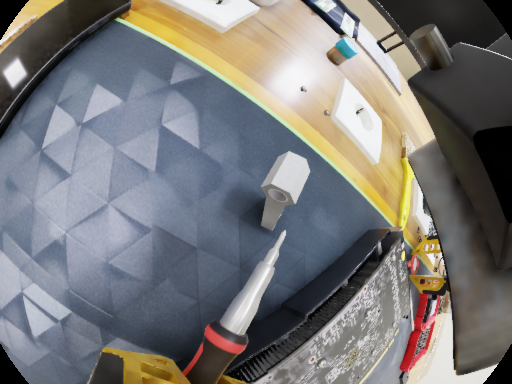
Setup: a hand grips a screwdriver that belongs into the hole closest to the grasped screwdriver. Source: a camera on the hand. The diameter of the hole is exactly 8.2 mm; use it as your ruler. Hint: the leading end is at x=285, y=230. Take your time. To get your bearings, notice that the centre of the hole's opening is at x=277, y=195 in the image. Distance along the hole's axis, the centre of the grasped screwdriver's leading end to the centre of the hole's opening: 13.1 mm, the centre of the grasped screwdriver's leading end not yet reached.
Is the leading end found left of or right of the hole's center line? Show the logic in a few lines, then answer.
Leading end at x=285, y=230, hole at x=277, y=195
Gap along the axis ≈ 13.1 mm
Pushed straight in, it lands at x=298, y=202
Its miss has a component of 21.8 px right
Scale that way ≈ 2.38 px/mm
Offset = 21.8 / 2.38 = 9.2 mm
So: Right
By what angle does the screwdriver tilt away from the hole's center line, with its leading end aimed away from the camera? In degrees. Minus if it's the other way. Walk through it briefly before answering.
If it were straight, the screwdriver would be seen about 71° from end-on
It's seen about 71° from end-on
Its rear end leans 71 - 71 = 0°
So: 0
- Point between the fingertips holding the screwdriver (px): x=185, y=374
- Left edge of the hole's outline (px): x=269, y=191
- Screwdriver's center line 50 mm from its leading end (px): x=220, y=345
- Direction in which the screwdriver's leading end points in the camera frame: [0.47, -0.78, 0.41]
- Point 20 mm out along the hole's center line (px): x=255, y=236
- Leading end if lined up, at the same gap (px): x=263, y=221
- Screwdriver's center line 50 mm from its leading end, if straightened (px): x=222, y=345
